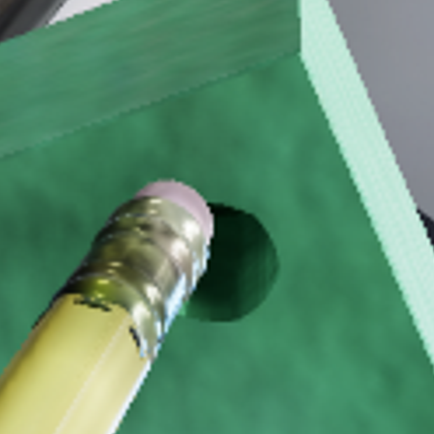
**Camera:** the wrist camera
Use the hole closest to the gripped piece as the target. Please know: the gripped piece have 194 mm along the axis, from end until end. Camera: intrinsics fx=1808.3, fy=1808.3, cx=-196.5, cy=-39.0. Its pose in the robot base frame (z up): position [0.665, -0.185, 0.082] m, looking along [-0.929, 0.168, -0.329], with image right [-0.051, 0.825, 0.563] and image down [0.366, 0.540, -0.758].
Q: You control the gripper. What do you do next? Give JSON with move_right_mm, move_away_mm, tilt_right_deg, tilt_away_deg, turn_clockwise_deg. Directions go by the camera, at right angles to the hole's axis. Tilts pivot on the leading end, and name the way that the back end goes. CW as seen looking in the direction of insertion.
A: {"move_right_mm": 3.1, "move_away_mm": 4.9, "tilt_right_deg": 11, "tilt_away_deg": -6, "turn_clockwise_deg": 0}
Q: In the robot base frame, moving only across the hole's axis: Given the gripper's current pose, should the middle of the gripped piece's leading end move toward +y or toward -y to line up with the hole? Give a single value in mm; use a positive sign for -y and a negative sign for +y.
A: -5.1
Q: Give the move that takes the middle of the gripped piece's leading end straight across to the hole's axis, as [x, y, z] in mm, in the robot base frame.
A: [1.3, 5.1, -2.5]
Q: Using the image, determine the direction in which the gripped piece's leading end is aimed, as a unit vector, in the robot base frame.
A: [-0.92, 0.34, 0.19]
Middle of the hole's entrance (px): [211, 263]
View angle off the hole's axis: 22 degrees
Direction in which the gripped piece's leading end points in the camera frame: [0.44, -0.30, 0.85]
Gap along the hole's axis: 4.3 mm
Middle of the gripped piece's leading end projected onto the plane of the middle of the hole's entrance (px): [176, 195]
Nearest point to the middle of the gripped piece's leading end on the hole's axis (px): [209, 285]
